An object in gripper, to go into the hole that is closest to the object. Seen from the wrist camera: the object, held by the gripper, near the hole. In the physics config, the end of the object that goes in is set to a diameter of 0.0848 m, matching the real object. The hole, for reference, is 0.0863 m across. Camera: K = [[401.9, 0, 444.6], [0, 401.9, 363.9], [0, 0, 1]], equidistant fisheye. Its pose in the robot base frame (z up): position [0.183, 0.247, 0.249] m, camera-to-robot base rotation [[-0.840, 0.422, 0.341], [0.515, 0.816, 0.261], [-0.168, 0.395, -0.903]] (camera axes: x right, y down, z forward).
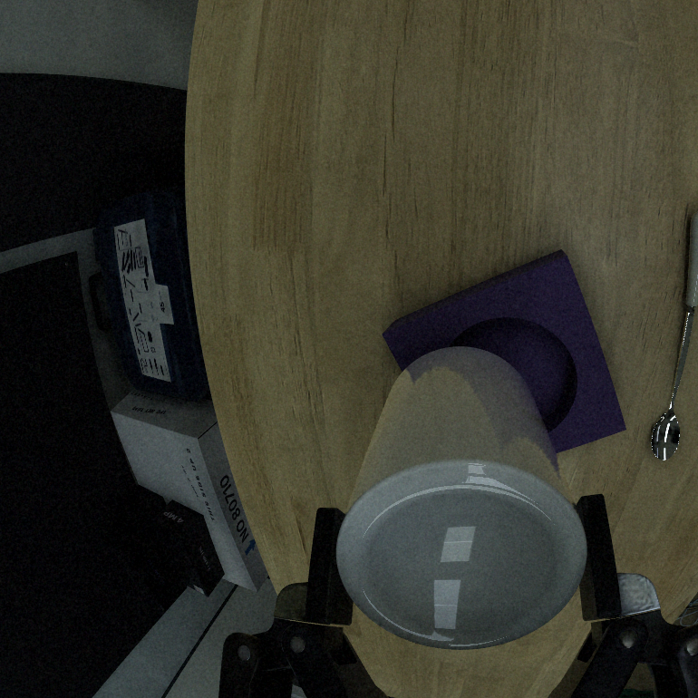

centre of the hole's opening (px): (507, 385)
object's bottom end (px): (460, 421)
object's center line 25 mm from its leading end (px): (460, 438)
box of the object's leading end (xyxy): [385, 346, 534, 488]
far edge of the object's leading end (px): (451, 488)
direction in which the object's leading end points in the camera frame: [0.03, -0.19, 0.98]
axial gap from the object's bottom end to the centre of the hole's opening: 31.5 mm
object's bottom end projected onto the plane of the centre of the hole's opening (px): (467, 395)
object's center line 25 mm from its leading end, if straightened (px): (453, 447)

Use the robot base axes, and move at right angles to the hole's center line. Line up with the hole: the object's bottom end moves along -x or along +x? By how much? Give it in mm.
25.5 mm -x

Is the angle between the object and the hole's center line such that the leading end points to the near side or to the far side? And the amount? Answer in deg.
14 deg to the far side

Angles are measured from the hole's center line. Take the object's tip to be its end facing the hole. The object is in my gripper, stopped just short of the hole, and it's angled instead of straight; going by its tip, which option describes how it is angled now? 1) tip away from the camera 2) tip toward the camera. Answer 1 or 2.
1

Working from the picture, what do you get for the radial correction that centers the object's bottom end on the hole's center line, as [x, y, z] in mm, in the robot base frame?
[-25.5, 5.2, 0.0]

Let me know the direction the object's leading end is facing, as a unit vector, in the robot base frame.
[0.23, 0.12, -0.97]

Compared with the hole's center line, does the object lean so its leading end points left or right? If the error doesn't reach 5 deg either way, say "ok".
left

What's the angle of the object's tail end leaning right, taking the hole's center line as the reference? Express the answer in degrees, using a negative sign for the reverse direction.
6

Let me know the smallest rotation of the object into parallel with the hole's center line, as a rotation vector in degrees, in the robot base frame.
[-7, 13, 0]

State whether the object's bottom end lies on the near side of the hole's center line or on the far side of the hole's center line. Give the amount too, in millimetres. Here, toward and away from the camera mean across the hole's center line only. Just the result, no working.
11.3 mm to the far side

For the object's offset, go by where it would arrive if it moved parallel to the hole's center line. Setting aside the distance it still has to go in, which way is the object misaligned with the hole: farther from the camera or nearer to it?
Farther
